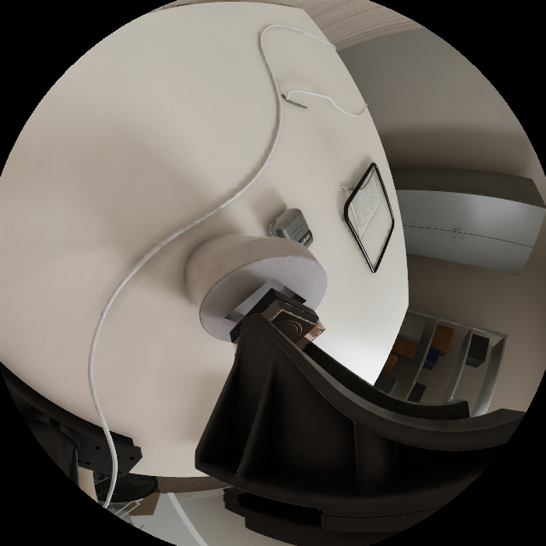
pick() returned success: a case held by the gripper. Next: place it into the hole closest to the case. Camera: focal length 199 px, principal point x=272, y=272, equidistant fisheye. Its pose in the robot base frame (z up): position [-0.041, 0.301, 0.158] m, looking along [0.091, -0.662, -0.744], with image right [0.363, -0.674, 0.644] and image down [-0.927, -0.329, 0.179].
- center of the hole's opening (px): x=268, y=309
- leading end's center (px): x=273, y=321
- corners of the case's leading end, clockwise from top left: x=271, y=286, x=314, y=309, x=274, y=345, x=228, y=332
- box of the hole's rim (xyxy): [223, 277, 307, 331]
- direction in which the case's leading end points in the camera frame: [-0.30, -0.55, 0.78]
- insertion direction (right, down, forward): [-0.33, -0.66, 0.67]
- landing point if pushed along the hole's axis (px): x=267, y=308
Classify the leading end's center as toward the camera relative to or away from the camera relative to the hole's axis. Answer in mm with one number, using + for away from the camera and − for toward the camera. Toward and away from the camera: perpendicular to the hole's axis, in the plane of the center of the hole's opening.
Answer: -2
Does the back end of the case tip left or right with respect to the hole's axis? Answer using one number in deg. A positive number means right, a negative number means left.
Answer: 0
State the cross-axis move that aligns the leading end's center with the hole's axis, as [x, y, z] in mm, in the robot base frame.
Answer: [-1.0, -1.3, -0.6]
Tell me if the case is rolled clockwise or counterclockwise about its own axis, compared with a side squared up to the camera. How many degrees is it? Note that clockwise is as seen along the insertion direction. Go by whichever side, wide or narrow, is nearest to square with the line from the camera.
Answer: counterclockwise, 33 degrees
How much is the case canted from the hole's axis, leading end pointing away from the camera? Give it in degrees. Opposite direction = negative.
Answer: +9
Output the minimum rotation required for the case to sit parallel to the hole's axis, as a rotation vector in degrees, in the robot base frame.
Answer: [6, -5, 4]
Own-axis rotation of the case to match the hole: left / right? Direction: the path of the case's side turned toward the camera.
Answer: right
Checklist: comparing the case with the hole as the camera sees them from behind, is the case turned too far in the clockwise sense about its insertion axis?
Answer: No
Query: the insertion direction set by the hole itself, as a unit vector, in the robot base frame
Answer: [0.56, 0.00, -0.83]
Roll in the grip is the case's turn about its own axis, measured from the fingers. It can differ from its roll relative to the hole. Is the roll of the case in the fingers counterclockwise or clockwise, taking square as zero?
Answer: counterclockwise
